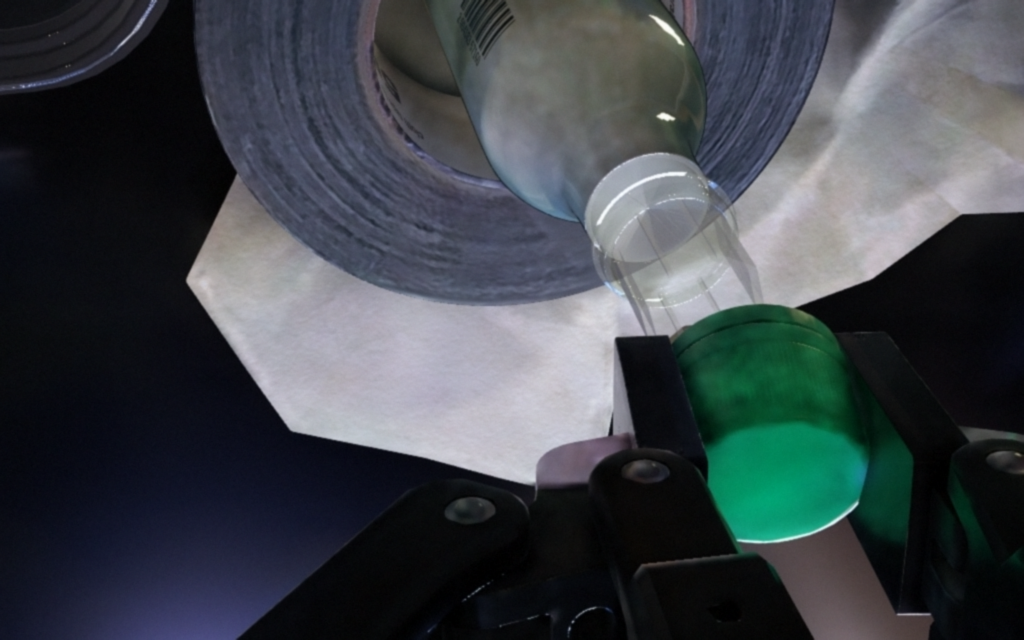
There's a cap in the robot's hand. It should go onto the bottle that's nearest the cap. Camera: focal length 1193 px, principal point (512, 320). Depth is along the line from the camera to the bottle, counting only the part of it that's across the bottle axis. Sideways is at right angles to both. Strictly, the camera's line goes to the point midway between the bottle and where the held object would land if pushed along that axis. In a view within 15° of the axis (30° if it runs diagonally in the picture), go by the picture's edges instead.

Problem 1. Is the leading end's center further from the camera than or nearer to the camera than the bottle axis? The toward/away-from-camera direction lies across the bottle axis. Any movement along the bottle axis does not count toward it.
nearer
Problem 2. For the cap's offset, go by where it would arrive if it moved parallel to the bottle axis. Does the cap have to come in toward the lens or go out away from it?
out
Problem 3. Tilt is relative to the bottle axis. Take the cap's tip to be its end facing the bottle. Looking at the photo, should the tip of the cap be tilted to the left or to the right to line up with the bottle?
To the left.
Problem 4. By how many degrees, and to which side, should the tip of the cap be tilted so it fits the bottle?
12° to the left
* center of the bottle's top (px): (702, 308)
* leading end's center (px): (749, 371)
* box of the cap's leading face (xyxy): [658, 303, 841, 432]
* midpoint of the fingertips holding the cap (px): (745, 396)
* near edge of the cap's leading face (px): (716, 311)
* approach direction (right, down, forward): [-0.21, -0.61, 0.77]
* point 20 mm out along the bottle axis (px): (748, 389)
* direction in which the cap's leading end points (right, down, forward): [-0.01, -0.67, 0.74]
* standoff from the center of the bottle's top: 2.46 cm
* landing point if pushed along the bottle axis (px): (691, 269)
